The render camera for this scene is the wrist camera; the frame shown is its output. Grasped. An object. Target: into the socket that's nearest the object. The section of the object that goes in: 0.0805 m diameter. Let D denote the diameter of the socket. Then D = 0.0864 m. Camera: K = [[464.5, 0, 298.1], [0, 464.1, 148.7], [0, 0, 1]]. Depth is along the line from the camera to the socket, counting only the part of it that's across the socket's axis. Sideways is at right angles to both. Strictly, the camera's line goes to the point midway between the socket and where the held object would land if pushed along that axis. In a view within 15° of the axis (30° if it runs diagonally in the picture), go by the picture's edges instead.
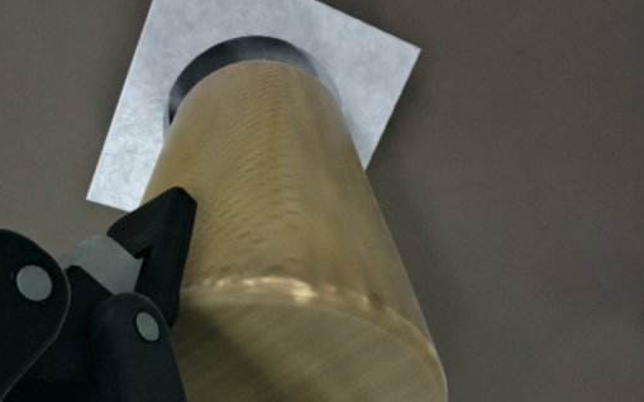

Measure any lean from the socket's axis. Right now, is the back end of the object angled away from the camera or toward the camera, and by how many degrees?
Away from the camera, 8 degrees
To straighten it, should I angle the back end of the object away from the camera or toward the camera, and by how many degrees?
Toward the camera, 8 degrees
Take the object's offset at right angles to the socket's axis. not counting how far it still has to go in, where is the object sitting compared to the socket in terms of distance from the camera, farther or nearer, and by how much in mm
farther, 4.6 mm
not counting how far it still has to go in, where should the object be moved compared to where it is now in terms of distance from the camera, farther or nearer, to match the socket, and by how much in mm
nearer, 4.6 mm
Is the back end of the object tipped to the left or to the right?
left
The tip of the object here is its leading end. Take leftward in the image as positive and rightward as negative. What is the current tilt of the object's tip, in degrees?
-10°
